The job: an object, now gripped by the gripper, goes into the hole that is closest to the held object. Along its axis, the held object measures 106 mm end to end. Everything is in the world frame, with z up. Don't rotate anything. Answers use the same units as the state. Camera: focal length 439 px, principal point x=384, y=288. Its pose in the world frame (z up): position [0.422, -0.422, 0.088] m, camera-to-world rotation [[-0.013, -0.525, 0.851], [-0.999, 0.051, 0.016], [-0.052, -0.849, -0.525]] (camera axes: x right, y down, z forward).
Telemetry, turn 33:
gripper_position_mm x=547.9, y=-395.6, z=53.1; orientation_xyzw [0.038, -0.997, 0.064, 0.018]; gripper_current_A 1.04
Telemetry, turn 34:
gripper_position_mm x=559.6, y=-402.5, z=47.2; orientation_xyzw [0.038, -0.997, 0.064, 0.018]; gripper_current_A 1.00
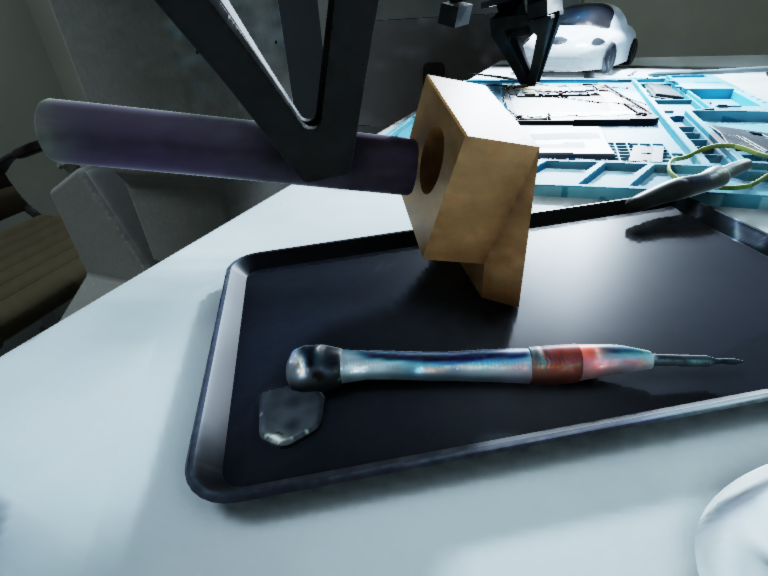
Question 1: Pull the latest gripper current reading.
1.00 A

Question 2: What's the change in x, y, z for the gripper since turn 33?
x=11.7, y=-6.9, z=-5.9

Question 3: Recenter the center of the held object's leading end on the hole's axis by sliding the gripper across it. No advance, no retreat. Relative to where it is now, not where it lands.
x=-2.0, y=-1.2, z=3.3
